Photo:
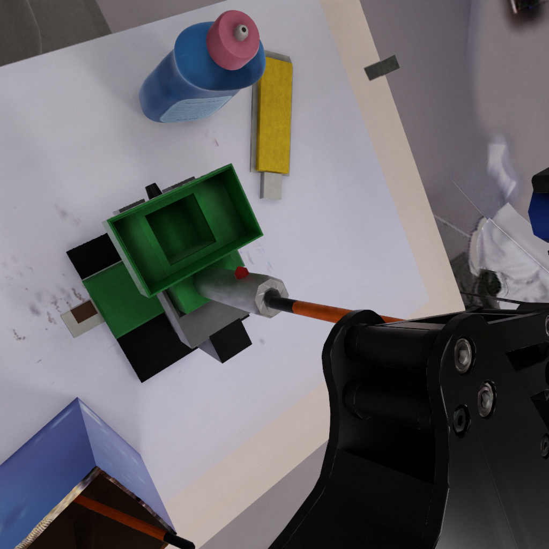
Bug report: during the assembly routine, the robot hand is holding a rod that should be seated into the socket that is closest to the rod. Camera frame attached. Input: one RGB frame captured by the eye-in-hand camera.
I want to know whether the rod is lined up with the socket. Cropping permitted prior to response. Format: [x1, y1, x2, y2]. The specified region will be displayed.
[230, 250, 330, 350]
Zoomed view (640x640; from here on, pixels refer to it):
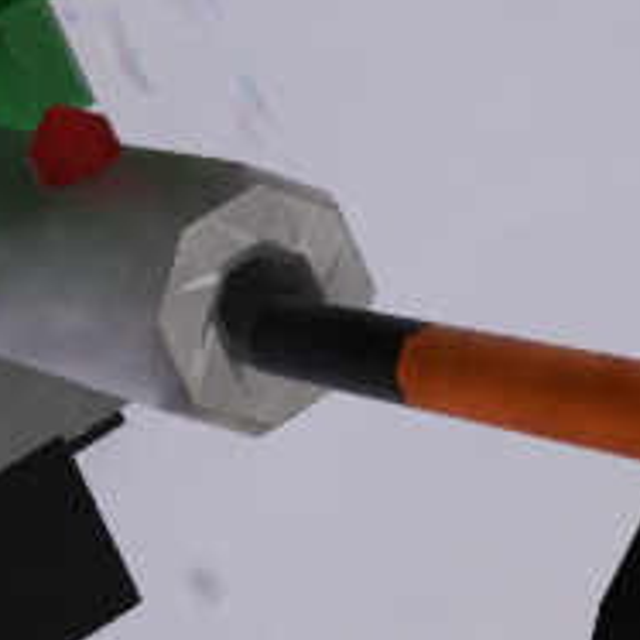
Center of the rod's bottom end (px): (266, 333)
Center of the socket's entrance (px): (268, 305)
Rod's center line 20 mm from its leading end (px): (384, 358)
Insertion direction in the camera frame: [-0.47, -0.07, 0.88]
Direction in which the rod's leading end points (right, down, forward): [-0.50, -0.05, 0.87]
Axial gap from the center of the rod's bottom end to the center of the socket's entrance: 5.8 mm
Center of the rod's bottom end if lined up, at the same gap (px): (298, 312)
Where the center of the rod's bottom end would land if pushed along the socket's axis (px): (237, 325)

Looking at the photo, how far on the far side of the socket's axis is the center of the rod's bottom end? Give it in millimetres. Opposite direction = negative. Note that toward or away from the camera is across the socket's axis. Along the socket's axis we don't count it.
-2.7

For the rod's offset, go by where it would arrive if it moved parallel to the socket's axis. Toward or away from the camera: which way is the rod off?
Toward the camera

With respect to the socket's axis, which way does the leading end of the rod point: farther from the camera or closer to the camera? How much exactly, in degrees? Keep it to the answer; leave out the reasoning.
2° closer

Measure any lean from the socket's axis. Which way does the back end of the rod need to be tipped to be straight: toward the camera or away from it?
The back end needs to be tipped toward the camera.
